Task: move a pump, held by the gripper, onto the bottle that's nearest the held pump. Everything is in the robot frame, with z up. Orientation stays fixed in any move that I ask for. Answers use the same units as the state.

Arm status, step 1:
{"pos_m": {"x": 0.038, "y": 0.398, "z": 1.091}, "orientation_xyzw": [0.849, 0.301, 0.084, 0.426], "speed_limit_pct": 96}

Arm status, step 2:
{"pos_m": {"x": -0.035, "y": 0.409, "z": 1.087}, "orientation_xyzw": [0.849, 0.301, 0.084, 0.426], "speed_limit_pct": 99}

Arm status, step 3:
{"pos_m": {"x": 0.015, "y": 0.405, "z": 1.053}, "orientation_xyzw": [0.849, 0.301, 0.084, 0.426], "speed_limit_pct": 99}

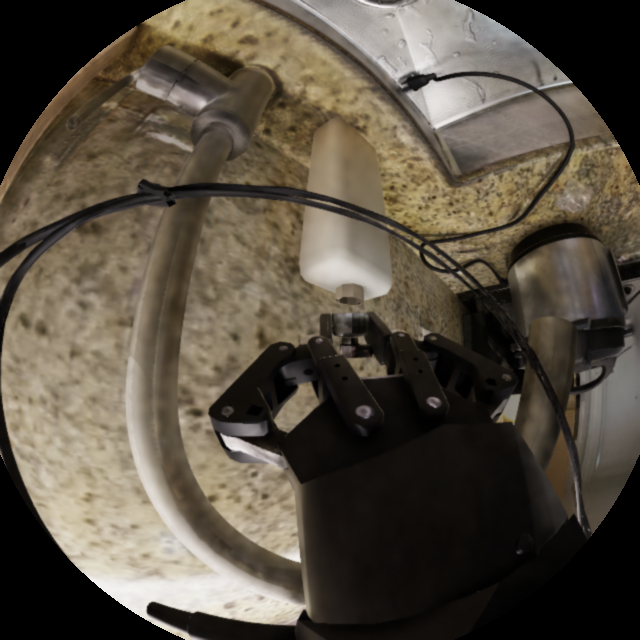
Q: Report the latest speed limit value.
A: 99%
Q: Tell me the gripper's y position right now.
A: 0.405 m
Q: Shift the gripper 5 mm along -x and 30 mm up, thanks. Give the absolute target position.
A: {"x": 0.010, "y": 0.405, "z": 1.083}
